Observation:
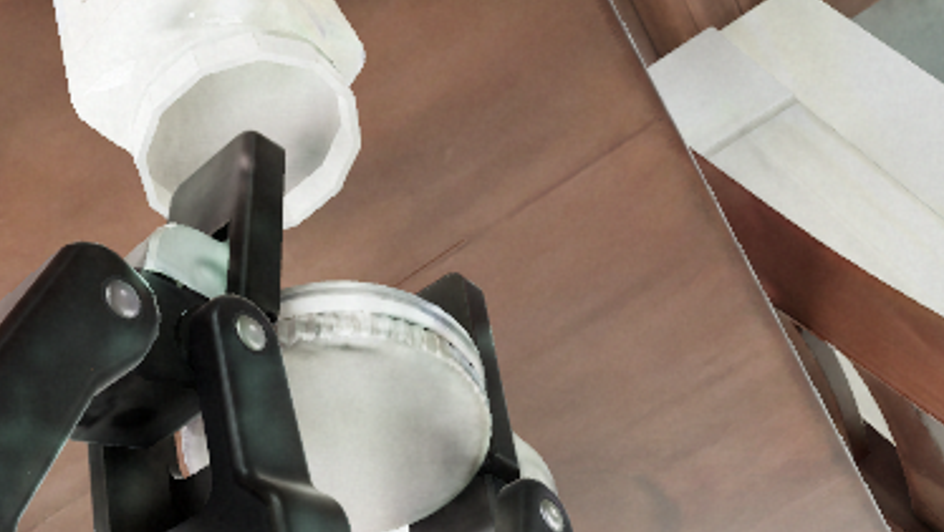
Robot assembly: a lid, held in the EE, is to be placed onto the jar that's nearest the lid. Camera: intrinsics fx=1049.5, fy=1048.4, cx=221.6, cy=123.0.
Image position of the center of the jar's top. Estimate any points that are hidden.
[251, 152]
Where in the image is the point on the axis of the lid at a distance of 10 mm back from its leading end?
[336, 448]
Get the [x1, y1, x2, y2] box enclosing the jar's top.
[138, 53, 360, 240]
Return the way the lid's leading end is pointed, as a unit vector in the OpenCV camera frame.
[-0.01, -0.54, 0.84]
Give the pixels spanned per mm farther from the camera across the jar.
4.7
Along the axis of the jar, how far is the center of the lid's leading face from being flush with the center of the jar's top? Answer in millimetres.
39 mm
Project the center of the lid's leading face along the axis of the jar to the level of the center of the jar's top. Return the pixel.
[263, 223]
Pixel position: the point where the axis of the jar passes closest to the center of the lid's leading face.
[319, 318]
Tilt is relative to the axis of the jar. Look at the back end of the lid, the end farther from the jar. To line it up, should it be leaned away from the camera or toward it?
Away
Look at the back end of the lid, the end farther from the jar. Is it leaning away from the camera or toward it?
Toward it
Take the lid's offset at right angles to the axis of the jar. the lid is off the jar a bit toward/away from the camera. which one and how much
away, 16 mm
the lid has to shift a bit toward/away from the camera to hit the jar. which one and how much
toward, 16 mm
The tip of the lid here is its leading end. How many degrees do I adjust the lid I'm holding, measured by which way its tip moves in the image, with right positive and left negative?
-11°
